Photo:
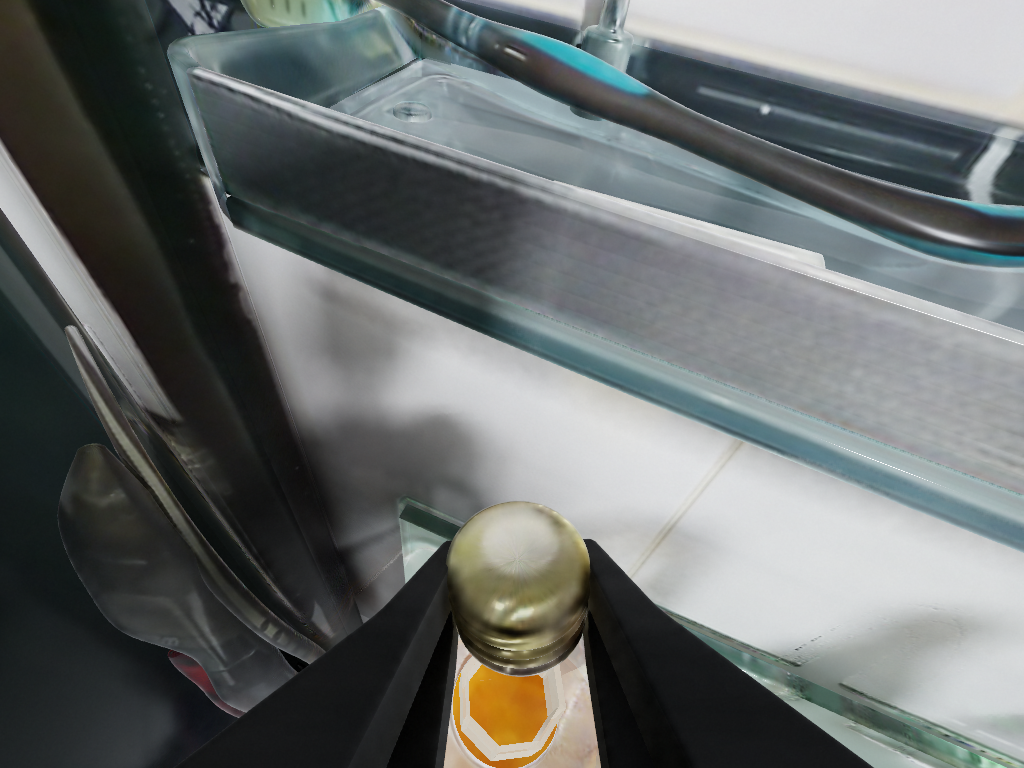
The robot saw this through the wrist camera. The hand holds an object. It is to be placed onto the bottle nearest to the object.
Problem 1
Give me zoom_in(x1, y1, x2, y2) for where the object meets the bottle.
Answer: zoom_in(250, 358, 660, 768)
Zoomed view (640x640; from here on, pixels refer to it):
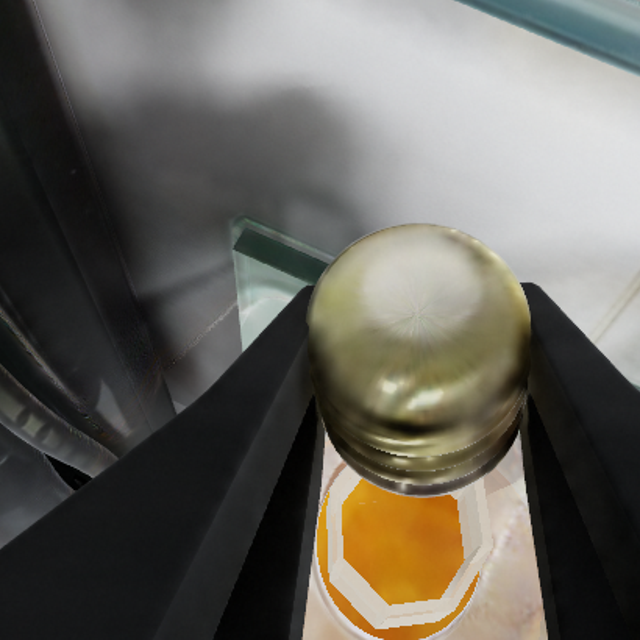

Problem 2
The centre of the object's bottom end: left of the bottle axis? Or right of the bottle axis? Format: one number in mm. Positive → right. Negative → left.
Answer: 0.0

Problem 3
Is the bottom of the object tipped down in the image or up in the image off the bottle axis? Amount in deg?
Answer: Down, 5°

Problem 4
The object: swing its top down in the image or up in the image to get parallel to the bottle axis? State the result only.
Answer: Down

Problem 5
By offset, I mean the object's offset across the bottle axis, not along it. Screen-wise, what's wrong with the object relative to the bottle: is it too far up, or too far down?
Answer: It's too far up on the screen.

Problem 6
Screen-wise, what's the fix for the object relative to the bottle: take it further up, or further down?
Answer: Take it further down on the screen.

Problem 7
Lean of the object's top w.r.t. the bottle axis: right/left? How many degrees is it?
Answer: Left, 8°
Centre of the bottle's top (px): (411, 514)
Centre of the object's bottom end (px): (422, 381)
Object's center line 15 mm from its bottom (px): (421, 331)

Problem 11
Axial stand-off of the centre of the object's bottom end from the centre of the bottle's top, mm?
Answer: Unclear from nearly end-on: probably 7 to 21 mm. A look from the side would help.
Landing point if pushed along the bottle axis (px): (411, 409)
